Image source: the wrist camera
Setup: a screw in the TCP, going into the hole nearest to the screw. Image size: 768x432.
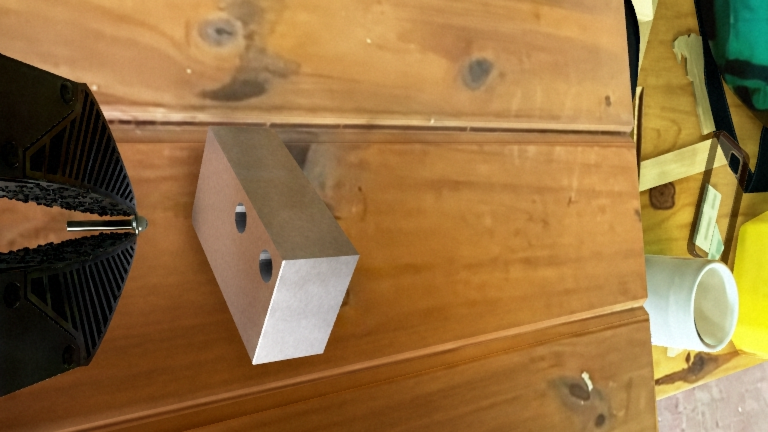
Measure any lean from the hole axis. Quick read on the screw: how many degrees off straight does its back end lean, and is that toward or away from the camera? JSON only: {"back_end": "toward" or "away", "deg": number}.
{"back_end": "away", "deg": 12}
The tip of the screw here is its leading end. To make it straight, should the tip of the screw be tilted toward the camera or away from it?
The tip should be tilted 12° away from the camera.
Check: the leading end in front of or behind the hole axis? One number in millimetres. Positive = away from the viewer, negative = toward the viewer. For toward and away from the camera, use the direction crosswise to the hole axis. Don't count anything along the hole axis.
-7
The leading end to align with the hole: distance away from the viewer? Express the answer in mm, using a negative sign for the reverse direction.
+7
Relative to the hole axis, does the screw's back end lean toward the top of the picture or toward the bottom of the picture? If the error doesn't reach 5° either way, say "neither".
neither
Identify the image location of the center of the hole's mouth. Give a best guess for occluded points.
(240, 218)
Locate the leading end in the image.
(147, 223)
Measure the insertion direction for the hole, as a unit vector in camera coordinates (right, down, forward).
[0.83, -0.03, 0.55]
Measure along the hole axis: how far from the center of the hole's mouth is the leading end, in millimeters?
33 mm
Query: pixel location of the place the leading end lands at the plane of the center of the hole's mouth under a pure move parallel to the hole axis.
(248, 220)
